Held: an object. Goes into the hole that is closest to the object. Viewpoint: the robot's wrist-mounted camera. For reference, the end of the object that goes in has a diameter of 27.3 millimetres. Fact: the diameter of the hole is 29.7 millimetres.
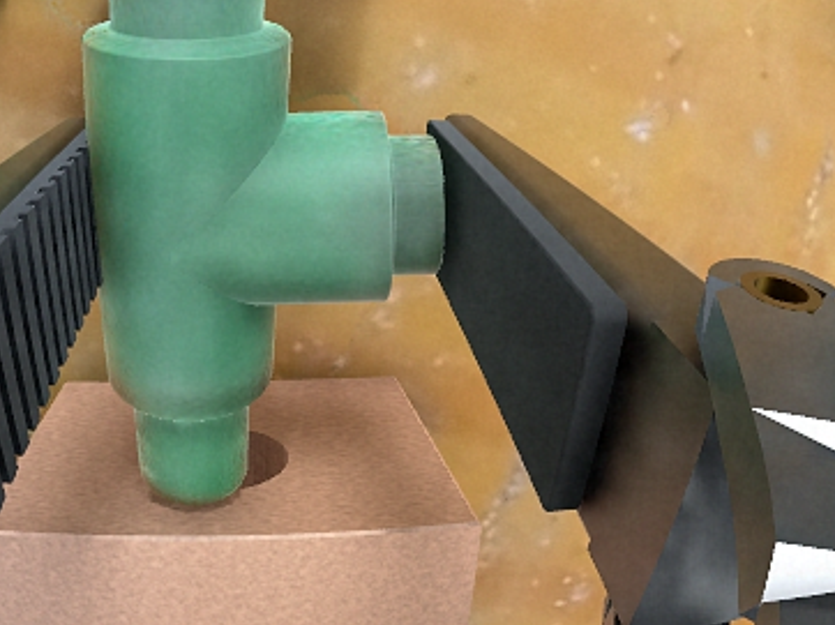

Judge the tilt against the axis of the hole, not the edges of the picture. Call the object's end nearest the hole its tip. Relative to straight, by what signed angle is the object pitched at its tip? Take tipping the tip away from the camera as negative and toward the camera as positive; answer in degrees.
-19.6°
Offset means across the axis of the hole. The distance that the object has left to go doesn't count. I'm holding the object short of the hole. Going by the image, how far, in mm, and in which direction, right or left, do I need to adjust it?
5 mm, right
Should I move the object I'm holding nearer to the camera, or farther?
I should move it farther.
